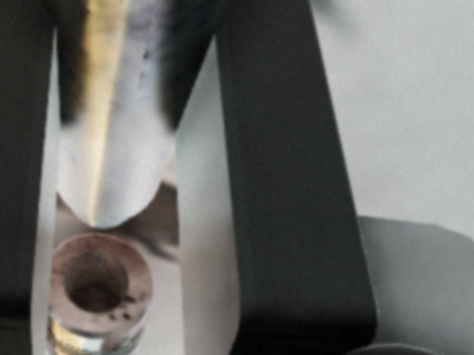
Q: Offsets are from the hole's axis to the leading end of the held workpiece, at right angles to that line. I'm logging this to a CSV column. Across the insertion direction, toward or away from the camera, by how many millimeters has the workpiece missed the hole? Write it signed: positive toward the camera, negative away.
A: 1.5

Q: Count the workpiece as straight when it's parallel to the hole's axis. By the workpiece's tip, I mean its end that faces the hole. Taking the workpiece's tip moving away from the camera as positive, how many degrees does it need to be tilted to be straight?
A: -16.8°

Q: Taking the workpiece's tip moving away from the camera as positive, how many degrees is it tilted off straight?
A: 16.8°

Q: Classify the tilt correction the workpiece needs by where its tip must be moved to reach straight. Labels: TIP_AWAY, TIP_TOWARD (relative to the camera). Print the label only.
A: TIP_TOWARD
